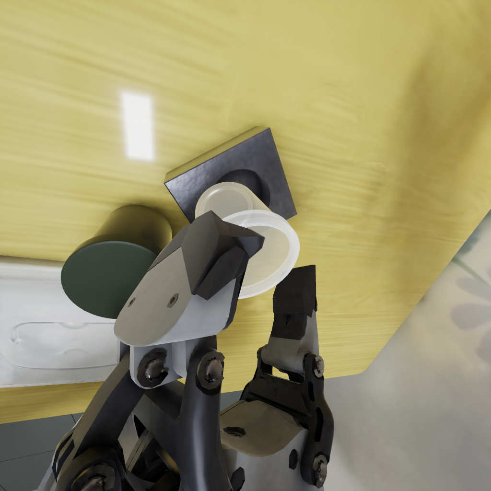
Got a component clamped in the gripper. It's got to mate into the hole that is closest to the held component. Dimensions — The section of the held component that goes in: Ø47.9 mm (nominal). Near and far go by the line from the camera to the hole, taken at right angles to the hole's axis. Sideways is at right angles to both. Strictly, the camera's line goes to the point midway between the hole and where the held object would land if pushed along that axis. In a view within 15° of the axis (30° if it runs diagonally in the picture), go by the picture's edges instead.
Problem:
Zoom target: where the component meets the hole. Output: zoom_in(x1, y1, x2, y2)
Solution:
zoom_in(110, 120, 300, 310)
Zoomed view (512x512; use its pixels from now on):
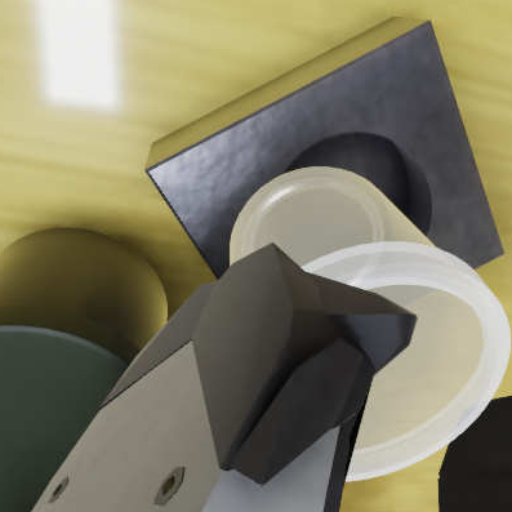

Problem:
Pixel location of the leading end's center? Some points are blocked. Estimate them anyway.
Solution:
x=313, y=242

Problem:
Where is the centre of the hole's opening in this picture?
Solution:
x=353, y=218

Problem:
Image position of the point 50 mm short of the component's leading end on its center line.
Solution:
x=367, y=365

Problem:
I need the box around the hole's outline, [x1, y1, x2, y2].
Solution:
[269, 132, 432, 293]

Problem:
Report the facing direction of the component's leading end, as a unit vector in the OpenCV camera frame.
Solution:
[-0.29, -0.62, 0.73]

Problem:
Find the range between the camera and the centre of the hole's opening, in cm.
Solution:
17.4 cm

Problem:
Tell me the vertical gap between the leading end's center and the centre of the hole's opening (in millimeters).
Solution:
14.9 mm

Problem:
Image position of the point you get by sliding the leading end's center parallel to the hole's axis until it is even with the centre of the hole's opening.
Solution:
x=304, y=224

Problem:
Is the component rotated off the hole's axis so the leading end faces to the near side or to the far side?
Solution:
Near side

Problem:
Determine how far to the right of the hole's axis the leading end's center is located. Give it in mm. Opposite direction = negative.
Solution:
-13.0

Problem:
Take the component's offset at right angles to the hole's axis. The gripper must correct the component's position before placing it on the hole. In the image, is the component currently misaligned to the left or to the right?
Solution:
To the left
